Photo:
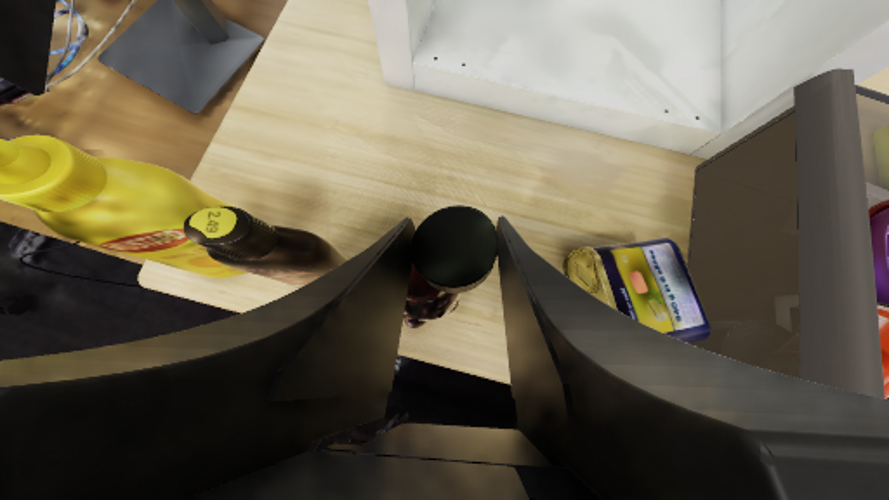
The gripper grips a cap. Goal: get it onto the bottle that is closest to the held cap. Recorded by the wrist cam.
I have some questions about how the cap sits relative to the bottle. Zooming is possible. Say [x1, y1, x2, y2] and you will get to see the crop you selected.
[300, 150, 550, 400]
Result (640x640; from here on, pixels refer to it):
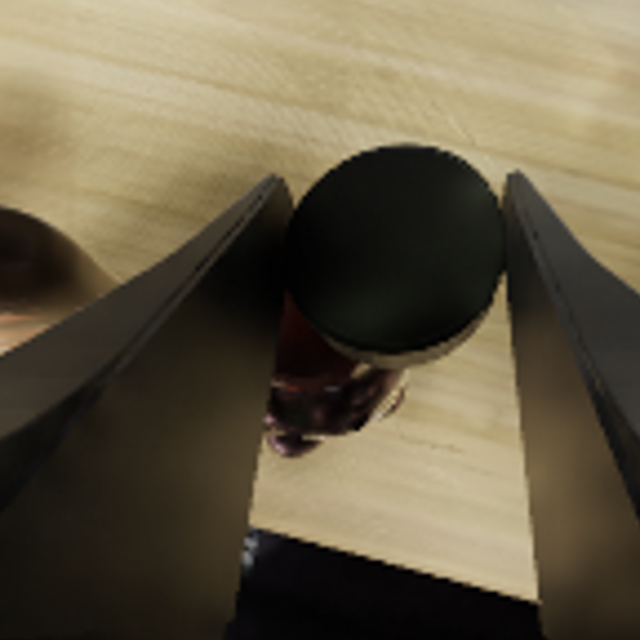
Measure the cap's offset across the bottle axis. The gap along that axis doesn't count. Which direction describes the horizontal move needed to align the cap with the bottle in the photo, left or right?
Left
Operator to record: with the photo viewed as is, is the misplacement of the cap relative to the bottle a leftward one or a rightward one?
Rightward
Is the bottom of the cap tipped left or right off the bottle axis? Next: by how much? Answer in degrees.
right, 8 degrees
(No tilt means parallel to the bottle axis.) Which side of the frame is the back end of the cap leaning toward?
Left
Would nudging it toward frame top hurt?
Yes
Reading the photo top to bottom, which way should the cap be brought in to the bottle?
Toward the bottom
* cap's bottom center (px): (397, 266)
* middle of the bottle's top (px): (305, 301)
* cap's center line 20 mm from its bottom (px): (389, 239)
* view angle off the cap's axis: 14 degrees
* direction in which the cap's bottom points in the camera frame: [0.10, 0.24, 0.97]
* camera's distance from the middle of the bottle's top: 15.0 cm
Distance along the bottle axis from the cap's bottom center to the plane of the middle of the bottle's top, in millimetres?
Can't tell exactly when looking along the axis: probably 7 to 23 mm. A look from the side would settle it.
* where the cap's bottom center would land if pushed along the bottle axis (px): (393, 281)
